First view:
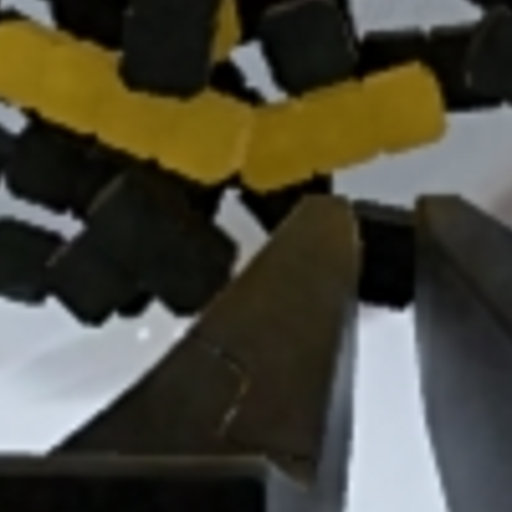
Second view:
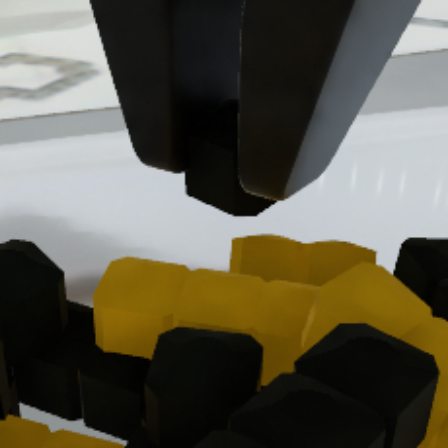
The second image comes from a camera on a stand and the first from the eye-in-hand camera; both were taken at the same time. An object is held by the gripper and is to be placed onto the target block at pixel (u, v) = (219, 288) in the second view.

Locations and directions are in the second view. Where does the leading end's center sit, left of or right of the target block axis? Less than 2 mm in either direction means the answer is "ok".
ok
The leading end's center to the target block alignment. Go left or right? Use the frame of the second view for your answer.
Left
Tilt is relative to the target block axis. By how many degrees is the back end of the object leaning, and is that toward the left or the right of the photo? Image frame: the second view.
3°, toward the left.
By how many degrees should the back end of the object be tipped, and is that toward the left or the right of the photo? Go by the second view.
3°, toward the right.
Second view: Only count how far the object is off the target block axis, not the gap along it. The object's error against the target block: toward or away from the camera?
Away
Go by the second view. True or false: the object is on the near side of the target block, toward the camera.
False
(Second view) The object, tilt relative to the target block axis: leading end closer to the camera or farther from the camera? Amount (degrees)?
0°
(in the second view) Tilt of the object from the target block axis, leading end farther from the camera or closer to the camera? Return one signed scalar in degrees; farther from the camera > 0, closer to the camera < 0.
0
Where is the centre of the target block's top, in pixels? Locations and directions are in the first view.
(340, 134)
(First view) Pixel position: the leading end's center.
(376, 244)
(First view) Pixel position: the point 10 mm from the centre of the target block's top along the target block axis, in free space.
(341, 159)
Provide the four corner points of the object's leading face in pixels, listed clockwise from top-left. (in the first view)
(343, 195), (428, 211), (407, 291), (324, 276)
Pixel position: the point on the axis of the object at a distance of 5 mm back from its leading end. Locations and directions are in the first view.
(380, 260)
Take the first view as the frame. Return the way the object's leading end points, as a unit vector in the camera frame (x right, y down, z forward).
[0.01, -0.14, 0.99]
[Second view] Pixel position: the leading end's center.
(241, 186)
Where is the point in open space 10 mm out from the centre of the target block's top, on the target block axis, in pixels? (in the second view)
(222, 187)
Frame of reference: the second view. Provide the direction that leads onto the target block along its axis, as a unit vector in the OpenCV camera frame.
[-0.09, 0.79, 0.61]
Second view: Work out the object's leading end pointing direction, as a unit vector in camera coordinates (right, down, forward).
[-0.04, 0.79, 0.61]
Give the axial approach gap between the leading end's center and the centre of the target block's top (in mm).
4 mm
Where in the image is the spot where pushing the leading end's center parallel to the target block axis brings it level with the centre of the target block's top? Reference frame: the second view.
(239, 218)
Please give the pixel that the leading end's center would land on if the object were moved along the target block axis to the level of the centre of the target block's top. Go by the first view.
(374, 233)
